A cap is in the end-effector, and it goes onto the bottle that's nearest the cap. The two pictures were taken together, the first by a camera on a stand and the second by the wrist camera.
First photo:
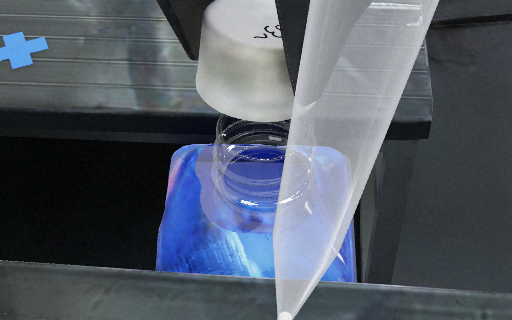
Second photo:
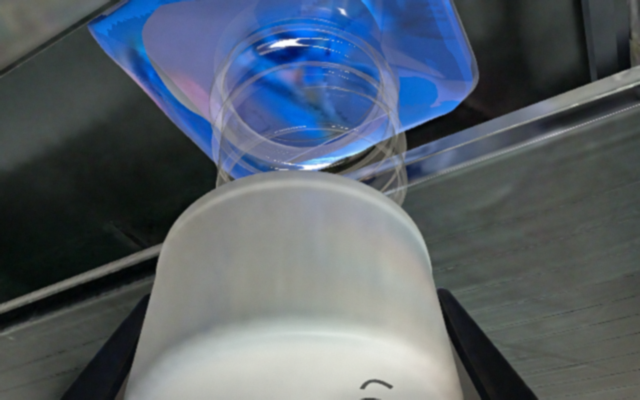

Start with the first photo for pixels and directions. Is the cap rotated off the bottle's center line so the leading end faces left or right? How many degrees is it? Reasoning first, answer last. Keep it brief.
Leading end at [257, 87]
20 mm back along its center line: [263, 33]
If it were straight, that would be at [256, 39]
The difference has a component of 7.1 px right
At about 3.19 px/mm, that's 7.1 / 3.19 = 2.2 mm
Its rear end leans asin(2.2 / 20) = 6° that way, so its leading end points left
So: left, 6°

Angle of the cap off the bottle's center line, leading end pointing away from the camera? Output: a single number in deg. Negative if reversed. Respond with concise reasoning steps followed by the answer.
Leading end at [257, 87]
20 mm back along its center line: [263, 33]
If it were straight, that would be at [256, 39]
The difference has a component of 6.8 px away from the camera
At about 2.01 px/mm, that's 6.8 / 2.01 = 3.4 mm
Its rear end leans asin(3.4 / 20) = 10° that way, so its leading end points toward the camera
So: -10

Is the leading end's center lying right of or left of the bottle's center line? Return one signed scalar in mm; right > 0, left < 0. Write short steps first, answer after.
Leading end at [257, 87], bottle at [265, 125]
Gap along the axis ≈ 16.6 mm
Pushed straight on, it lands at [257, 123]
Its miss has a component of 7.5 px left
Scale that way ≈ 2.89 px/mm
Offset = 7.5 / 2.89 = 2.6 mm
So: -2.6

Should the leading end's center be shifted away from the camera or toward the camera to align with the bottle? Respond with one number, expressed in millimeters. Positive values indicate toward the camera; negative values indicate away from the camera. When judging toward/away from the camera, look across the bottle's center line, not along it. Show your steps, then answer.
The first photo: leading end at [257, 87], bottle at [265, 125]
The second photo: leading end at [295, 280], bottle at [312, 198]
Let g be the gap along the axis, d the offset away from the first photo's camera, and s the offset to the right in the first photo
s ≈ -2.6 mm
In the first photo it looks 12.7 mm out along the axis: 0.71 g + 0.71 d = 12.7
In the second photo it looks 12.4 mm out along the axis: 0.74 g - 0.58 d - 0.35 s = 12.4
Solving: g = 16.6 mm, d = 1.3 mm
So: +1.3

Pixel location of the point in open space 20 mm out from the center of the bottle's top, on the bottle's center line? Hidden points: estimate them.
[264, 82]

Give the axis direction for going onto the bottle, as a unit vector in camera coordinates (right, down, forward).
[0.02, 0.68, 0.74]

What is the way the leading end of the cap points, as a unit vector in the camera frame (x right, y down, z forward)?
[-0.10, 0.79, 0.61]

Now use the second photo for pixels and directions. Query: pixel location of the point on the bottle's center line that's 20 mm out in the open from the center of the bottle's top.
[315, 298]

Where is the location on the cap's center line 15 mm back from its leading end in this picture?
[295, 363]

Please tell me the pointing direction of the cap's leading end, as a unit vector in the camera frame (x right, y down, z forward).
[-0.04, -0.59, 0.81]

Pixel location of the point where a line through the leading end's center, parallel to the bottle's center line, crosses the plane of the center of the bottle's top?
[295, 200]

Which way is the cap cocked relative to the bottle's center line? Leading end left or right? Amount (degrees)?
0°

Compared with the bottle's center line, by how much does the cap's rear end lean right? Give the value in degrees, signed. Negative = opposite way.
0

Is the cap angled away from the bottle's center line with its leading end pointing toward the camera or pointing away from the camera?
away

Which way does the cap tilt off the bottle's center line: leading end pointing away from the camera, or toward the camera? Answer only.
away
